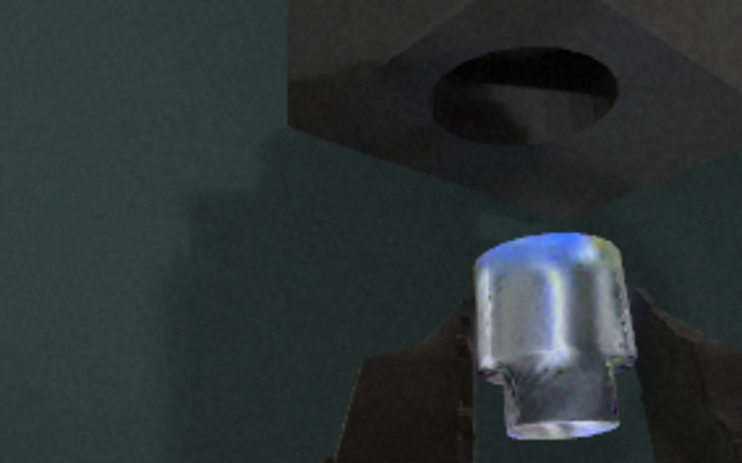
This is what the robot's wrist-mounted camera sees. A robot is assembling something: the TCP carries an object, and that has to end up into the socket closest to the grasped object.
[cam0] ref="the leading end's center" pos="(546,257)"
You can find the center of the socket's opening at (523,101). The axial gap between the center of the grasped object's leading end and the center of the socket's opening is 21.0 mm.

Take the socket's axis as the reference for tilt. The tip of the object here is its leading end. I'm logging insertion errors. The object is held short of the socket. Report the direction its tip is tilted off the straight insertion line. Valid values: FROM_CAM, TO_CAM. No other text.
FROM_CAM
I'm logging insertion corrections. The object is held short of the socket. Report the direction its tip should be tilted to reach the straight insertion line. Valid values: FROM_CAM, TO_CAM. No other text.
TO_CAM
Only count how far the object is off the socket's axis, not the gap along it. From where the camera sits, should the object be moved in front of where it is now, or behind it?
in front
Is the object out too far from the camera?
Yes
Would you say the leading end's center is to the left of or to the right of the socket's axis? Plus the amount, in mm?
1 mm right
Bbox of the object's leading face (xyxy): [473, 226, 619, 283]
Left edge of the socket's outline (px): (428,110)
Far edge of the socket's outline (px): (527,145)
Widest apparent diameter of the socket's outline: 190 px
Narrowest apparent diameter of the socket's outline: 97 px
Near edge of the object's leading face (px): (544,227)
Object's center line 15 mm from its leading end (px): (556,353)
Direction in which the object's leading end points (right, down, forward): [-0.08, -0.95, 0.31]
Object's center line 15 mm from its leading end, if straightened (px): (555,354)
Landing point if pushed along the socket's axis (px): (535,131)
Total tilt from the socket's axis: 3°
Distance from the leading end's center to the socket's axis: 10 mm
